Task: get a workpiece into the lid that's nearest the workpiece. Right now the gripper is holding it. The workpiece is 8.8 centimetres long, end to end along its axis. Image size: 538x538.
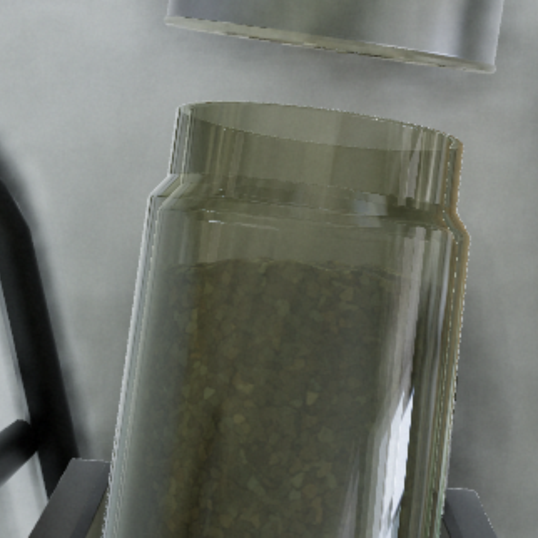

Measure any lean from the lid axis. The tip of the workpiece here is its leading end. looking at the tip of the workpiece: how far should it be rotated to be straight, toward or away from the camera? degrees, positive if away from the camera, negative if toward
-11°
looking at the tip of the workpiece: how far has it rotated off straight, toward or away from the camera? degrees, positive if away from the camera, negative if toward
+11°
